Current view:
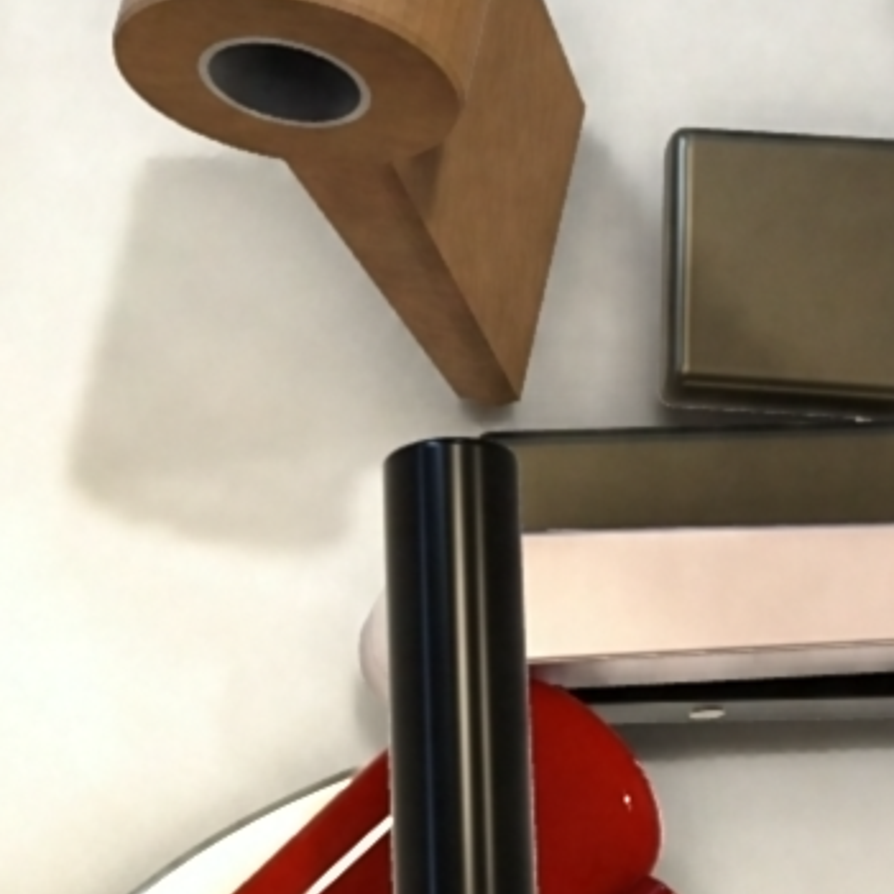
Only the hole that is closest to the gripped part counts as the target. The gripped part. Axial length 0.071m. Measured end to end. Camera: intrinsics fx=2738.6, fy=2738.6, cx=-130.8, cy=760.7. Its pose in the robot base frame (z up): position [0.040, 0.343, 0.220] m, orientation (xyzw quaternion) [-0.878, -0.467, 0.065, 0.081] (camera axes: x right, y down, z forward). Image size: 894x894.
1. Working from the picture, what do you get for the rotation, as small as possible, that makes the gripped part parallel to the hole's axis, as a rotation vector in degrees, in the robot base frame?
[1, 1, -14]
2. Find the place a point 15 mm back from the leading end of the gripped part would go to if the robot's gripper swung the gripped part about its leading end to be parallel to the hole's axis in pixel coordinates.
[399, 676]
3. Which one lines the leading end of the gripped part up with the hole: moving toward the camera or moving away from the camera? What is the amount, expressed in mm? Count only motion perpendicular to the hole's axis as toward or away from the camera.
2 mm toward
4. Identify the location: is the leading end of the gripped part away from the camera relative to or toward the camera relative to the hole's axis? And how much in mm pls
2 mm away
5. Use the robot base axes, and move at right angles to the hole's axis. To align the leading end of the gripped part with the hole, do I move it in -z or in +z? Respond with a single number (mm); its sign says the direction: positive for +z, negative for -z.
1
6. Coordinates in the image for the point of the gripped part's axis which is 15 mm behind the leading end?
[457, 682]
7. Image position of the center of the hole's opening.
[284, 83]
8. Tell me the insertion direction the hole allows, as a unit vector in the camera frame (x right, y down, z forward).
[0.25, -0.95, 0.19]
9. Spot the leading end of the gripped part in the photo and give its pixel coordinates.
[449, 457]
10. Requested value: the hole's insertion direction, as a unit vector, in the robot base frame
[-0.66, 0.75, 0.00]
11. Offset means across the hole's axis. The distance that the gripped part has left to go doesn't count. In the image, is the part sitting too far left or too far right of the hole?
Right
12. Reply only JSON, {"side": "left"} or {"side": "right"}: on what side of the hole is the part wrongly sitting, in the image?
{"side": "right"}
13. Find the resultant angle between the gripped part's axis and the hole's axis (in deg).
14
